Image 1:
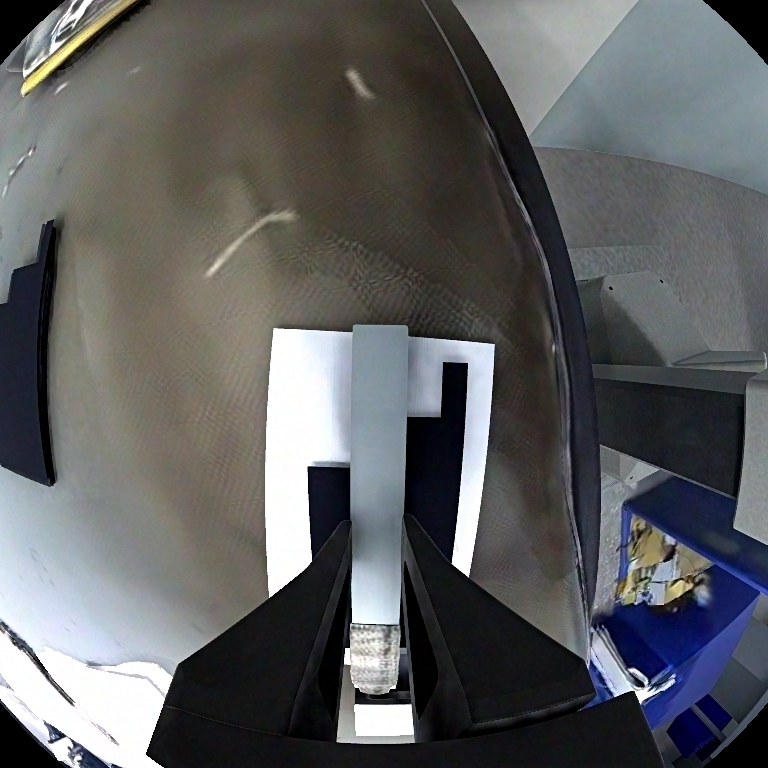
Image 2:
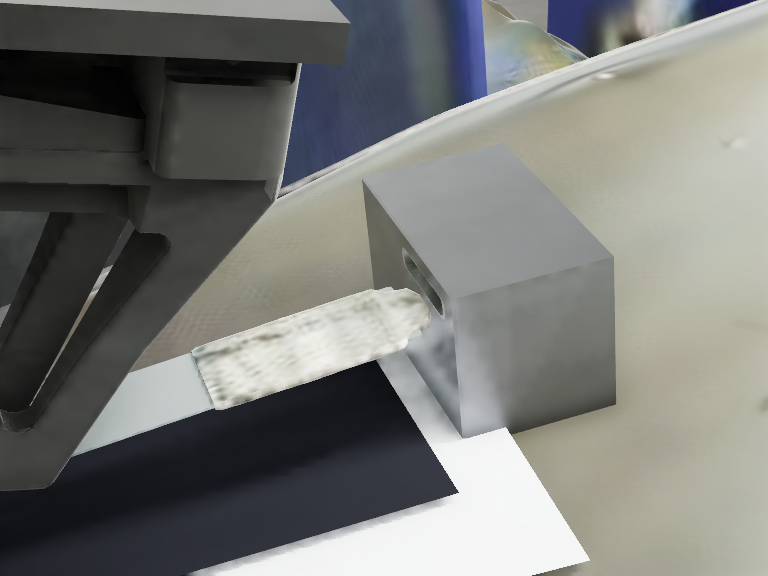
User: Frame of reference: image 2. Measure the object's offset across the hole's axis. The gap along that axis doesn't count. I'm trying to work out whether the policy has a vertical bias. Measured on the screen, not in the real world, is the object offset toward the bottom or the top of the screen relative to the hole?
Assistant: Bottom

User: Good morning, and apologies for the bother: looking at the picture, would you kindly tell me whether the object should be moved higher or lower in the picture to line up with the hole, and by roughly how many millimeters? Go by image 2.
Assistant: Higher, by 4.3 mm

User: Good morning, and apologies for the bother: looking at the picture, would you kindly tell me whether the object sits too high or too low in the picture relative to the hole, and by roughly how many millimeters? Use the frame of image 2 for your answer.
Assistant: Too low, by 4.3 mm

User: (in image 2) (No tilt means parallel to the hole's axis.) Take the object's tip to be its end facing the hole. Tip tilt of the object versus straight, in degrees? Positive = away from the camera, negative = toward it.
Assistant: -2.1°

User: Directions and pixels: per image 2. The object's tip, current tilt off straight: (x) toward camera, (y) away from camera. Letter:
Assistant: x

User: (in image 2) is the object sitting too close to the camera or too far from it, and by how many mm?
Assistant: too close to the camera, 7.0 mm

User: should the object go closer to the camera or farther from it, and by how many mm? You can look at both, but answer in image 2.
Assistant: farther from the camera, 7.0 mm

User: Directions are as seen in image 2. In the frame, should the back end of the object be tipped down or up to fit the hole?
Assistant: up

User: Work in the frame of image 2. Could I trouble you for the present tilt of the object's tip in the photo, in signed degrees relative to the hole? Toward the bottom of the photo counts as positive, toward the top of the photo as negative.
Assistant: -3.7°

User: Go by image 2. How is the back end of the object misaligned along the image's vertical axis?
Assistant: Tilted down
